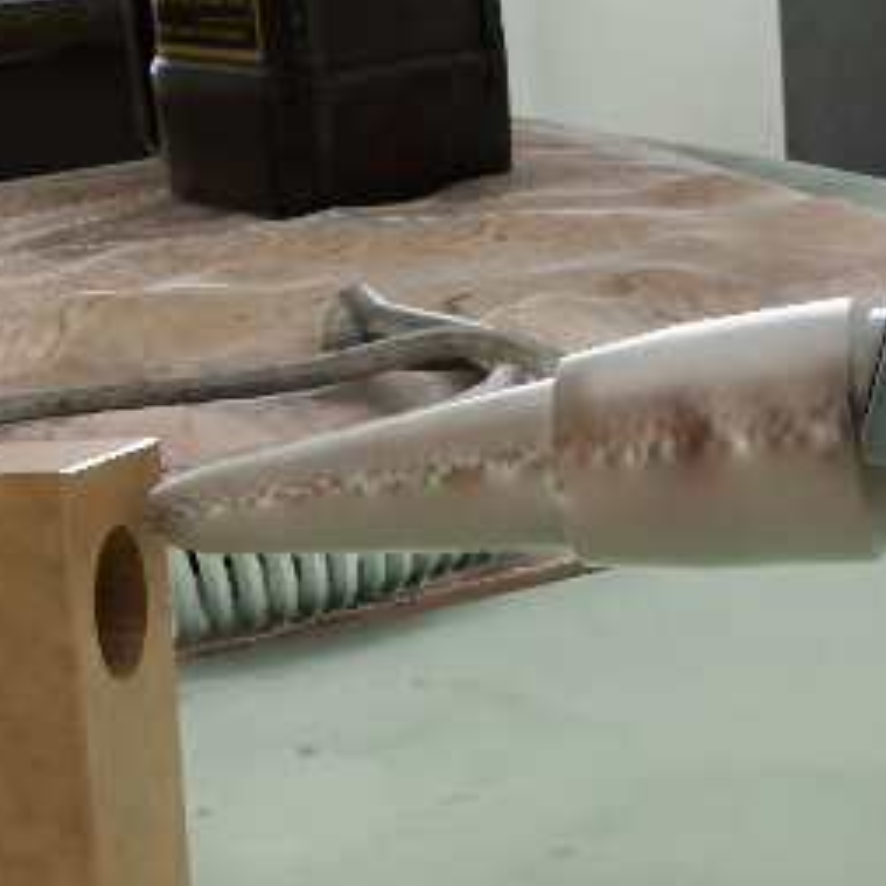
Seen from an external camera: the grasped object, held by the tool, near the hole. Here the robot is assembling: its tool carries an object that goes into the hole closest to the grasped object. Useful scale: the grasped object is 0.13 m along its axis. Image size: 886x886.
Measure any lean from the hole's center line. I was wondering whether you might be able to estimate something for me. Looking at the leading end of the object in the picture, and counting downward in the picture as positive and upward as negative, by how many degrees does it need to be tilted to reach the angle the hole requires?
-5°

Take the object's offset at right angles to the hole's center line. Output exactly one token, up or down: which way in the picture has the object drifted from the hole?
up

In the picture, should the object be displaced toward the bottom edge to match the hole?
Yes

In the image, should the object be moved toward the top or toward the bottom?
Bottom

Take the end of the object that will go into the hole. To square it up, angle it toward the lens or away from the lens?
Toward the lens

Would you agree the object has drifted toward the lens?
No

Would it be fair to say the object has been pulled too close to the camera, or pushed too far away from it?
pushed

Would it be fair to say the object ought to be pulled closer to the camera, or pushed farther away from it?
pulled
